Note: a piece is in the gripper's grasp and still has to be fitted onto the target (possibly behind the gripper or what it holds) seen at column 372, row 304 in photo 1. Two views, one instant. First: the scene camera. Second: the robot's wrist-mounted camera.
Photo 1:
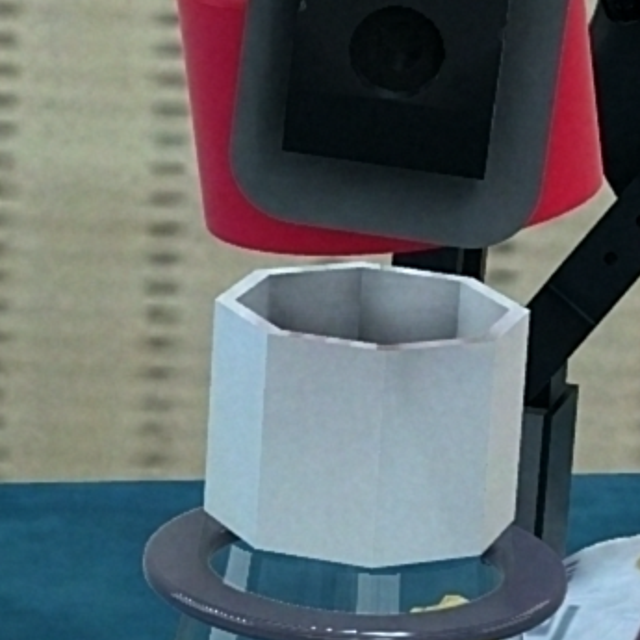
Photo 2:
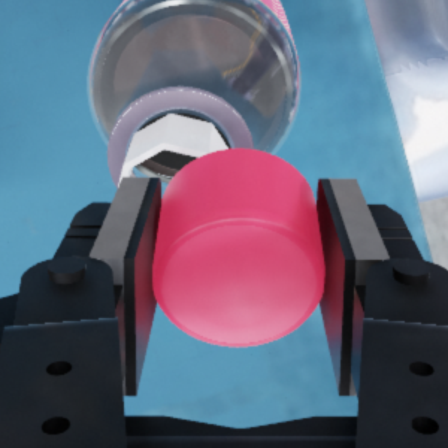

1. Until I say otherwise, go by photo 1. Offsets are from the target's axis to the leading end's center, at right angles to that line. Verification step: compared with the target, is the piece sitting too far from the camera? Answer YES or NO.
NO
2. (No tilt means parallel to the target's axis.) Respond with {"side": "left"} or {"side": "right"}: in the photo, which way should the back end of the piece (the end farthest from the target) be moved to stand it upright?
{"side": "right"}
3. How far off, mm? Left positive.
-1.9 mm
